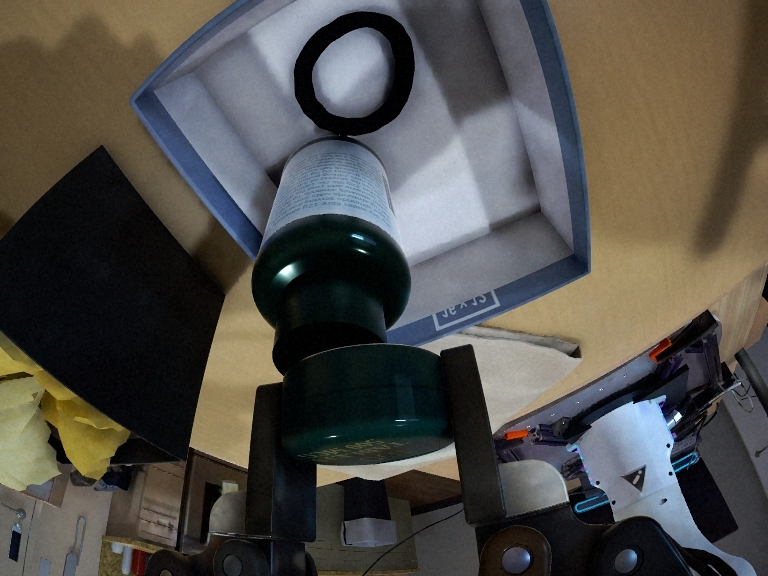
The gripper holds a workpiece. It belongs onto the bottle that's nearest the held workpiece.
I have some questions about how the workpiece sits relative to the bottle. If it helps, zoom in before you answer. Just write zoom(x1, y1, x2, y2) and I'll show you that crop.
zoom(200, 200, 560, 560)
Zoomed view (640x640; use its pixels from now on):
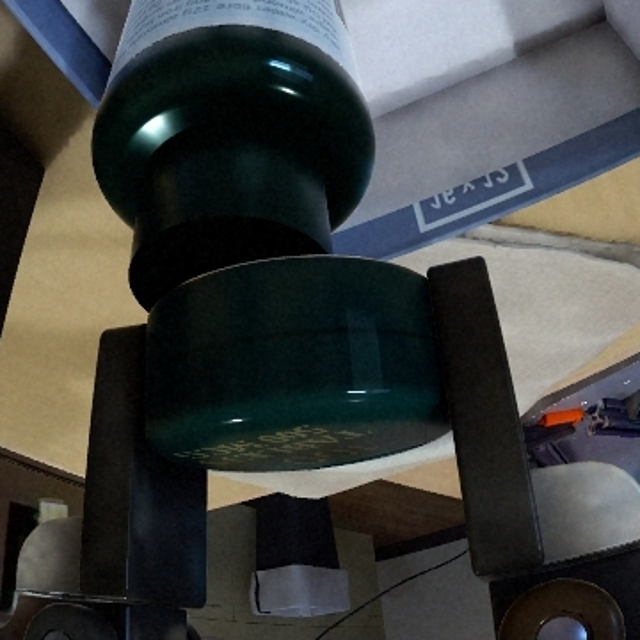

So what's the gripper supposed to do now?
Tilt the workpiece's back end 11.1 degrees towards the camera, pivoting on its leading end. Move the workpiece 8.6 mm left and 4.2 mm away from the camera. Then guide it straight on.

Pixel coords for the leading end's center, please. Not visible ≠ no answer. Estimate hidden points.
(294, 320)

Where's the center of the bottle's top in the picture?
(232, 285)

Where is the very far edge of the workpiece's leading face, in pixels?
(290, 364)

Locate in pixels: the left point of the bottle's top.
(128, 286)

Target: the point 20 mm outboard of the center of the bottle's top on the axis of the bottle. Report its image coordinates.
(233, 407)

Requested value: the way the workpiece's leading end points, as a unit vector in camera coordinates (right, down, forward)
[-0.11, -0.81, 0.58]

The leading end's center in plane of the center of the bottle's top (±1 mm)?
no

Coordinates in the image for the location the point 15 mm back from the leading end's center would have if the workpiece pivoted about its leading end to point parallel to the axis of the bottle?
(302, 421)

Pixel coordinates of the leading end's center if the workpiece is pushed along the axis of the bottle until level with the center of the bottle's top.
(290, 266)

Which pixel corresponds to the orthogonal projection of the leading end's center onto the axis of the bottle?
(232, 338)
